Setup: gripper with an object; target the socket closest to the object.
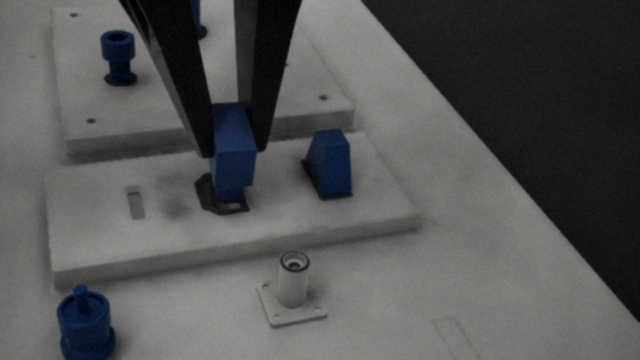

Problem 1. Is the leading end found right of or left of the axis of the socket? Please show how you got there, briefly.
Leading end at (225, 184), socket at (220, 192)
Gap along the axis ≈ 3.5 mm
Pushed straight in, it lands at (225, 192)
Its miss has a component of 5.5 px right
Scale that way ≈ 3.05 px/mm
Offset = 5.5 / 3.05 = 1.8 mm
Answer: right
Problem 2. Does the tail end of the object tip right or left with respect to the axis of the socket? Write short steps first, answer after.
Leading end at (225, 184)
20 mm back along its center line: (229, 141)
If it were straight, that would be at (226, 134)
The difference has a component of 3.2 px right
At about 3.25 px/mm, that's 3.2 / 3.25 = 1.0 mm
Its tail end leans asin(1.0 / 20) = 3° that way, so its leading end points left
Answer: right
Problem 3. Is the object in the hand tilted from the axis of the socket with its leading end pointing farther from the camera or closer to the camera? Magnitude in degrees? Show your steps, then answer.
If it were straight, the object would be seen about 52° from end-on
It's seen about 42° from end-on
Its tail end leans 52 - 42 = 10° closer to the camera, so its leading end points farther from the camera
Answer: 10° farther
